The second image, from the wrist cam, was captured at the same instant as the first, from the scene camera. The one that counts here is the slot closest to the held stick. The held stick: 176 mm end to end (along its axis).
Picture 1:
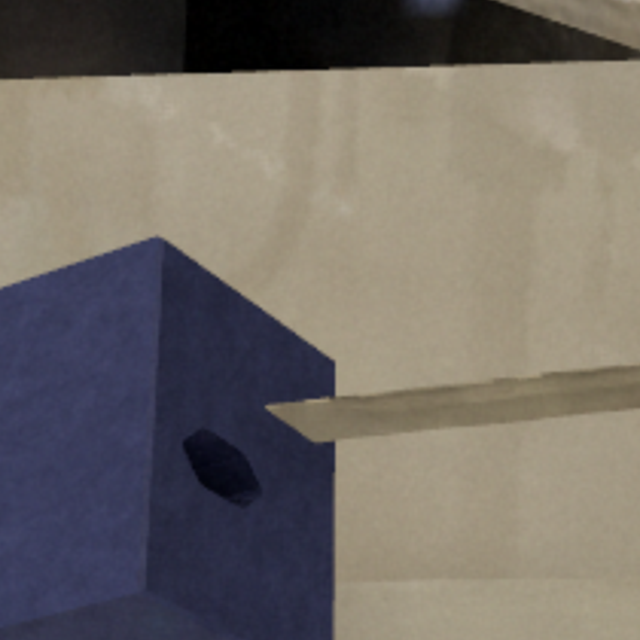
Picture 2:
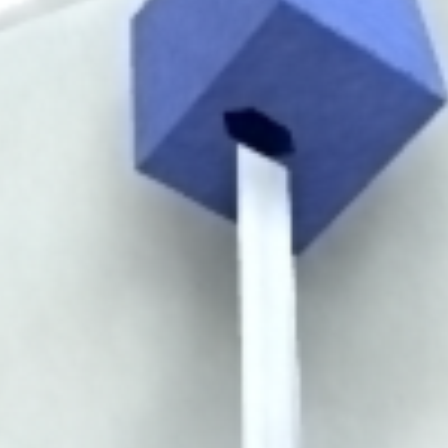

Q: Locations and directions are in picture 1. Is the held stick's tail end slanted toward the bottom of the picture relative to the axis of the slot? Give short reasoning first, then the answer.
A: Leading end at (290, 424)
20 mm back along its center line: (486, 403)
If it were straight, that would be at (483, 370)
The difference has a component of 32.7 px toward the bottom of the picture
At about 11.66 px/mm, that's 32.7 / 11.66 = 2.8 mm
Its tail end leans asin(2.8 / 20) = 8° that way, so its leading end points toward the top of the picture
So: yes
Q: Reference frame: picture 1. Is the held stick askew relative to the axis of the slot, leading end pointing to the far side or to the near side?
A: far side
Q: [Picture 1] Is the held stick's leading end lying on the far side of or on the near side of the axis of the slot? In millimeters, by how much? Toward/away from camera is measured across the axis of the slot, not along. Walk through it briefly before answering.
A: Picture 1: leading end at (290, 424), slot at (223, 468)
Picture 2: leading end at (262, 156), slot at (259, 133)
Let g be the gap along the axis, d the offset away from picture 1's camera, and s the offset downward in picture 1
s ≈ -2.2 mm
In picture 1 it looks 6.8 mm out along the axis: 0.85 g + 0.53 d = 6.8
In picture 2 it looks -0.1 mm across the axis (right is positive): 0.97 d - 0.25 s = -0.1
Solving: g = 8.4 mm, d = -0.7 mm
So: 0.7 mm to the near side
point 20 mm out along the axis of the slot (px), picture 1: (410, 416)
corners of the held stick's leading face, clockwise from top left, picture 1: (265, 405), (314, 440), (314, 443), (265, 408)
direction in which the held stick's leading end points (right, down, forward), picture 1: [-0.88, 0.15, 0.45]
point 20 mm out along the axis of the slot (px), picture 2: (272, 223)
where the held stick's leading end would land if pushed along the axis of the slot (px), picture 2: (257, 120)
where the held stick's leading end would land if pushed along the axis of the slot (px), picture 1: (213, 446)
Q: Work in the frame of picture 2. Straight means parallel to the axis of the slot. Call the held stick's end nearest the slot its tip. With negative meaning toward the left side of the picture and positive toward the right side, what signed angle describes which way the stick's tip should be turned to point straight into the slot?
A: -4°
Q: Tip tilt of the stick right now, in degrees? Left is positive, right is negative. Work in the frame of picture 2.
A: -4°
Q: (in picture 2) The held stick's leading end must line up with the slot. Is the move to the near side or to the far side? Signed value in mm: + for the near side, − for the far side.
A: -2.3
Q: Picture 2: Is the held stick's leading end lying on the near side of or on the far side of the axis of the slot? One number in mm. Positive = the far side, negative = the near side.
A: -2.3
